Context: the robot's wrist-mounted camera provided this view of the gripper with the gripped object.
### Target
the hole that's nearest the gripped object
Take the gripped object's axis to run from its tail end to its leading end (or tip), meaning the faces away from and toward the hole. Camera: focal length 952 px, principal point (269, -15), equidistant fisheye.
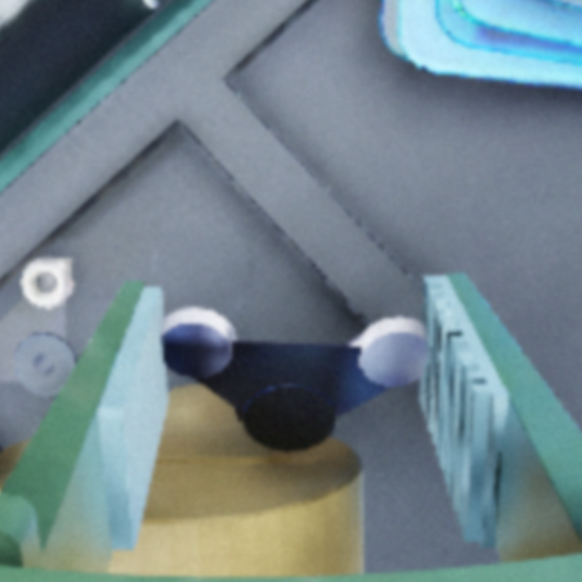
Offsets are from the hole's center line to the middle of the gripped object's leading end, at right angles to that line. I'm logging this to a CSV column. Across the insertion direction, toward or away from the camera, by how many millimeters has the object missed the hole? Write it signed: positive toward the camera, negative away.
5.5
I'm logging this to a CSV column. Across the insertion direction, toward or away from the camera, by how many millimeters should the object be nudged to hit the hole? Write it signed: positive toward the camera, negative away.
-5.5
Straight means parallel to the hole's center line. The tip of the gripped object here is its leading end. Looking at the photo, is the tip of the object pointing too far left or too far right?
It's pointing too far left.
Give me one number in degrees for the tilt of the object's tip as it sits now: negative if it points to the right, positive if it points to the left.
+4°
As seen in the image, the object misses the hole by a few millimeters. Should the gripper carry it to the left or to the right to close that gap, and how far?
To the left, 20.7 mm
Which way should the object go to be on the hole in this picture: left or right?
left
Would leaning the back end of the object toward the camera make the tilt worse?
Yes
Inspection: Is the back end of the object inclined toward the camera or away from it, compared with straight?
The back end is inclined 29° toward the camera.
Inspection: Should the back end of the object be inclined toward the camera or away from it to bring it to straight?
The back end should be inclined 29° away from the camera.
